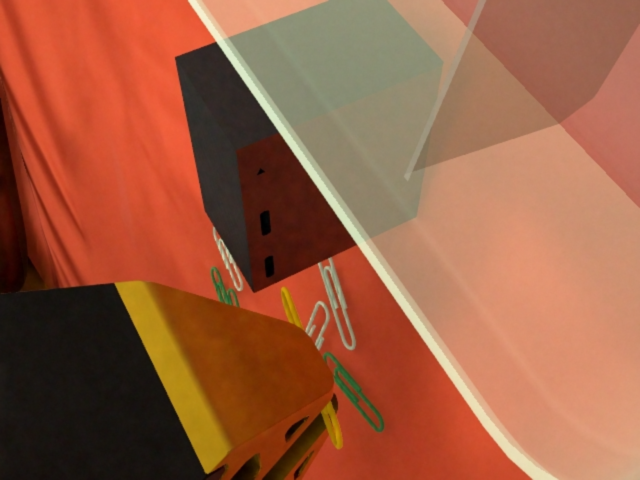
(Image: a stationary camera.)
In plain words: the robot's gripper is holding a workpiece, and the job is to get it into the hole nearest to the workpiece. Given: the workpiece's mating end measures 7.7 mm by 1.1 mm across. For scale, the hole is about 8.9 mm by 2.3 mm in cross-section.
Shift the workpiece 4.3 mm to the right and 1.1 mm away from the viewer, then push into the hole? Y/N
No. Tilt the workpiece's back end 10 degrees to the right, pivoting on its leading end. Then make that move, and guide it straight in.
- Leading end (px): [282, 289]
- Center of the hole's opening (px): [265, 223]
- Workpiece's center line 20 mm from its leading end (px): [314, 374]
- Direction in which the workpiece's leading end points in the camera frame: [-0.33, -0.79, 0.52]
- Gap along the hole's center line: 16.5 mm
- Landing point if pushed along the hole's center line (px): [247, 231]
